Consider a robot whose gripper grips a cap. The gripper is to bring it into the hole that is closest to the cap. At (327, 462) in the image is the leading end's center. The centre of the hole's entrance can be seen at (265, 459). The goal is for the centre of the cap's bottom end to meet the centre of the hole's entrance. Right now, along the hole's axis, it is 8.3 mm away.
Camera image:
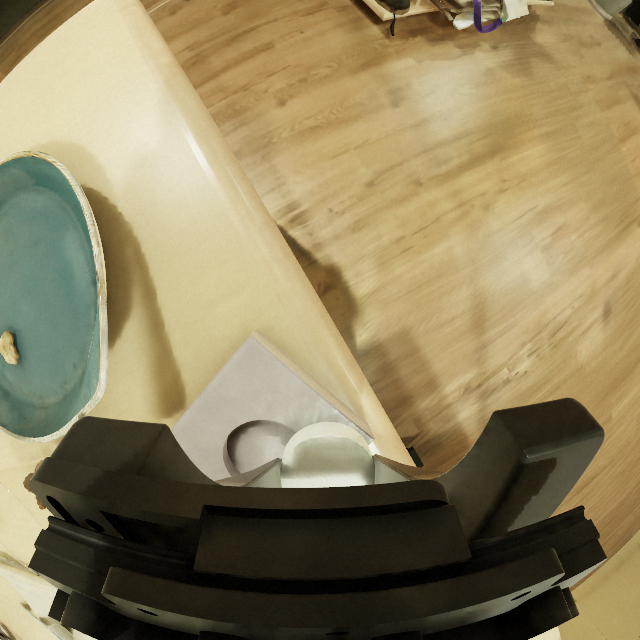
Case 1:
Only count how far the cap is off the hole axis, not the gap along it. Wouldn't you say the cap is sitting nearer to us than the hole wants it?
Yes
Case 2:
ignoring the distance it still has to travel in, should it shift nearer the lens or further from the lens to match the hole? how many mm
further from the lens, 5.5 mm
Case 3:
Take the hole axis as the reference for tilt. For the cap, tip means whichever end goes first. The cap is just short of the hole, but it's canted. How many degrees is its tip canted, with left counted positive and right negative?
-2°
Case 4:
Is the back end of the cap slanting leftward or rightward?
It slants leftward.
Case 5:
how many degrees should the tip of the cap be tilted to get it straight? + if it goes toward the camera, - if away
+4°
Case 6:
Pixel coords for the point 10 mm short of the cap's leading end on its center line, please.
(327, 471)
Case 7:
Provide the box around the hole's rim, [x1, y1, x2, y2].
[222, 419, 309, 493]
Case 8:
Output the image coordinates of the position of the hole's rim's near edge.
(266, 420)
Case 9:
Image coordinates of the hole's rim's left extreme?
(222, 454)
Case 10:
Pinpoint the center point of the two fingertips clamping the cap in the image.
(325, 463)
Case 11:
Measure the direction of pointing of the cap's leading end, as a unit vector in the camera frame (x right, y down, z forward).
[-0.01, -0.03, 1.00]
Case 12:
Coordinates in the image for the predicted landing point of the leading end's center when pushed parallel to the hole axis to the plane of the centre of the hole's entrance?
(326, 454)
